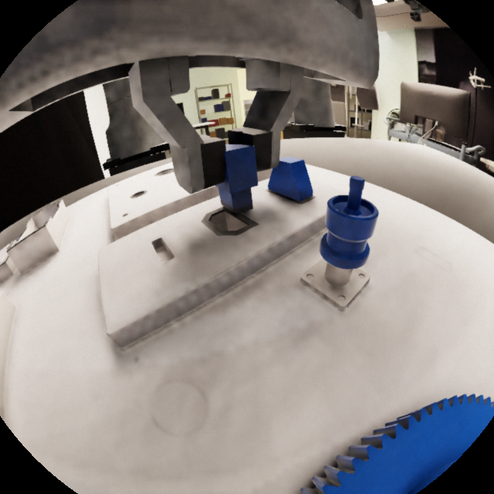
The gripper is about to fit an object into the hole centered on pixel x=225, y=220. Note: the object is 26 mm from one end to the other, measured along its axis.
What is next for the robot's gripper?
Tilt the object's back end 2° closer to the camera, pivoting on its lower end. Shift the object 5 mm left and 10 mm closer to the camera. Then push it straight in.
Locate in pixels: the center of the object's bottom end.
[235, 205]
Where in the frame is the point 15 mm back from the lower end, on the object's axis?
[230, 172]
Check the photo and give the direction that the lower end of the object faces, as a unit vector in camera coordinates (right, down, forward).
[0.11, 0.81, 0.57]
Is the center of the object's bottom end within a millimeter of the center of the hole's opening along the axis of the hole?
yes
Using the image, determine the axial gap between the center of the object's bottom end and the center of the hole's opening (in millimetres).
1
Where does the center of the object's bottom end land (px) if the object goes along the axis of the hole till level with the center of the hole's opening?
[235, 207]
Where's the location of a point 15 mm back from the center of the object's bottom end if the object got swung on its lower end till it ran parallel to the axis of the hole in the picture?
[231, 173]
